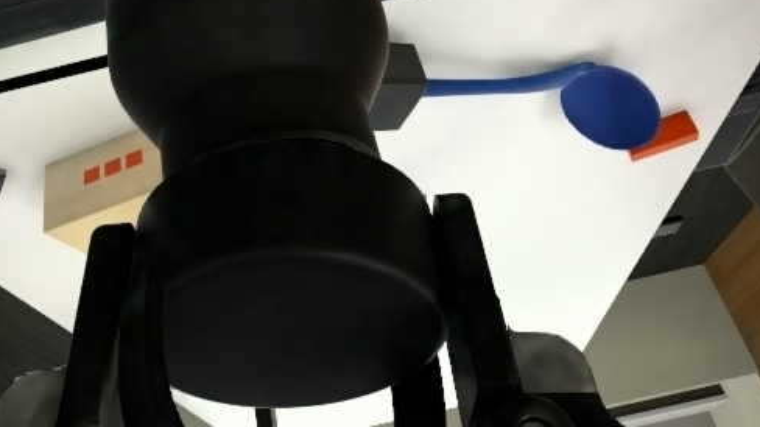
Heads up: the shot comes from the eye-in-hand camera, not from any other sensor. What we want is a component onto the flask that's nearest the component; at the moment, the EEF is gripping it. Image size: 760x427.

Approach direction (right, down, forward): [-0.17, -0.80, 0.57]
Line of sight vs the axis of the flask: 63°
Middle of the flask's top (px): (276, 191)
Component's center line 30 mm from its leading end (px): (290, 379)

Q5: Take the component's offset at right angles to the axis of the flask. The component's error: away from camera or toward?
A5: Toward the camera.
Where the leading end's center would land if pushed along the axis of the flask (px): (271, 160)
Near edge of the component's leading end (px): (271, 138)
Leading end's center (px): (284, 235)
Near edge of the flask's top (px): (265, 133)
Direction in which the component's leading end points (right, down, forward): [-0.04, -0.70, 0.71]
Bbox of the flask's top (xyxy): [164, 130, 382, 240]

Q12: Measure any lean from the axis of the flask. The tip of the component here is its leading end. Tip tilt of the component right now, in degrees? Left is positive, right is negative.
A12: -7°

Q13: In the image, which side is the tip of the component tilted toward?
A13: Right

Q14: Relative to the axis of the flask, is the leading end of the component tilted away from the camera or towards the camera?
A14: Away

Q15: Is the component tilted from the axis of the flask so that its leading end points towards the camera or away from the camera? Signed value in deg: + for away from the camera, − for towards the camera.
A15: 10
